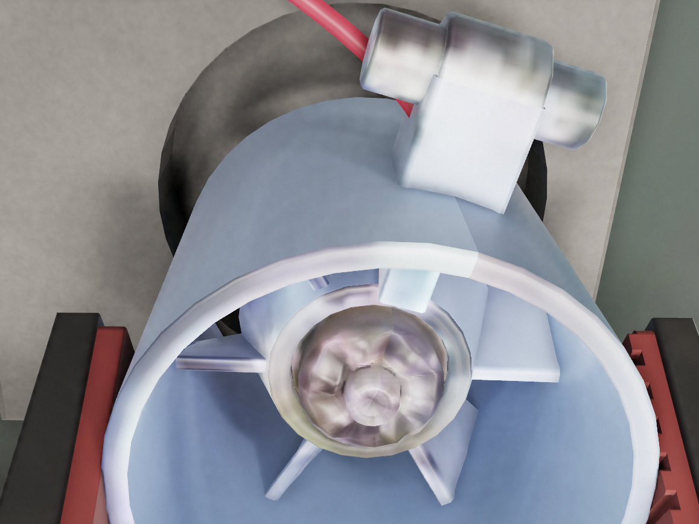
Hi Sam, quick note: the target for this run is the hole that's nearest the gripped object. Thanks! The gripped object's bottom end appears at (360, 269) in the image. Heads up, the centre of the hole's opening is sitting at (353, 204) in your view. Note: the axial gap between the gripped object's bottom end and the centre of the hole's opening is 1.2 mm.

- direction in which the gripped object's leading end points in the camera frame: [-0.03, -0.45, 0.89]
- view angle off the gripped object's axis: 25 deg
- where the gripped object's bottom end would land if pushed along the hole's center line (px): (359, 266)
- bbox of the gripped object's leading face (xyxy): [185, 96, 532, 413]

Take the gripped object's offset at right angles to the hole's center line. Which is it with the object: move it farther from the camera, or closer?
Move it closer to the camera, 10.9 mm.

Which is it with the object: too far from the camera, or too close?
Too far from the camera, 10.9 mm.

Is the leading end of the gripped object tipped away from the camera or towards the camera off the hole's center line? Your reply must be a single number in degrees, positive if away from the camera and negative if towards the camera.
1

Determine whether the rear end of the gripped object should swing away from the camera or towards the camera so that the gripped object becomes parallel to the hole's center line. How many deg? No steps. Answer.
1 deg away
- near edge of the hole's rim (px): (335, 3)
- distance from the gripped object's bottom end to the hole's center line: 10.9 mm
